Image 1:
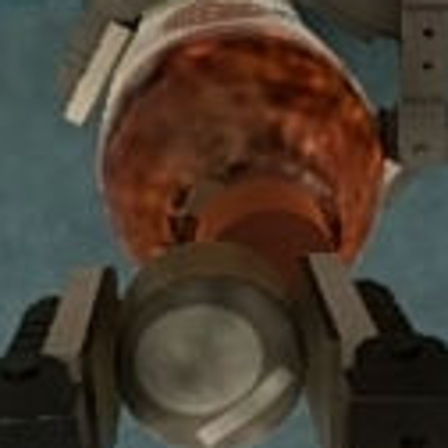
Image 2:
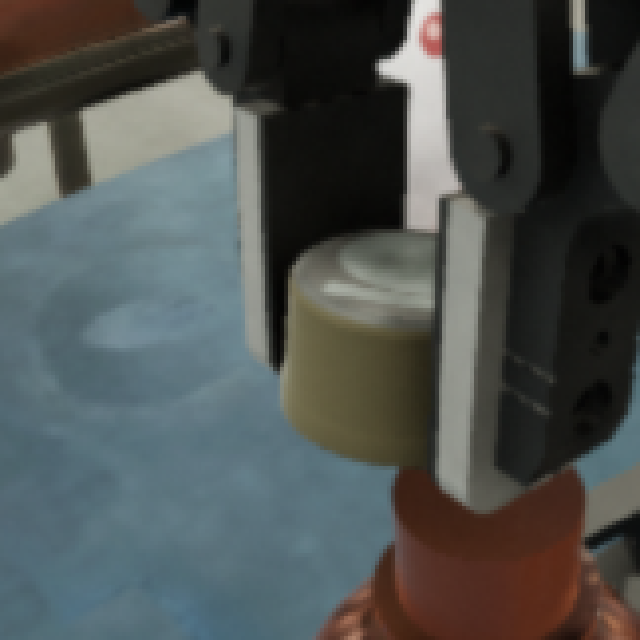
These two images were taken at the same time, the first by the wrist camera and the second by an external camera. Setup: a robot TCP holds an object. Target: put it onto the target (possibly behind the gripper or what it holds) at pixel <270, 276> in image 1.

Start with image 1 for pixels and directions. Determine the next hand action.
Tilt the object's rear end 8.4° away from the viewer, pivoting on its leading end. Shift the object 12.2 mm to the right and 2.3 mm toward the viewer. Then guide it straight on.
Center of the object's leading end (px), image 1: (209, 329)
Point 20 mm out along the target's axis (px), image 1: (286, 329)
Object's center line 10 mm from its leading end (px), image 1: (210, 351)
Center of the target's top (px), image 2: (488, 492)
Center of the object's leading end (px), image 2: (403, 401)
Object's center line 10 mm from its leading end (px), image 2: (408, 331)
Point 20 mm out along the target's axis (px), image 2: (492, 365)
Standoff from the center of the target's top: 10.2 mm
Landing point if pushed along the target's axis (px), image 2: (405, 463)
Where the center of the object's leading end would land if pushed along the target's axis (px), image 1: (205, 302)
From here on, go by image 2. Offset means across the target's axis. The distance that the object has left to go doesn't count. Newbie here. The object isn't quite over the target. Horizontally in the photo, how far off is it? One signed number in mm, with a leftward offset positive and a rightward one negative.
+10.9 mm
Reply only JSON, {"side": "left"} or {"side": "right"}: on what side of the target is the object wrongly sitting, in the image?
{"side": "left"}
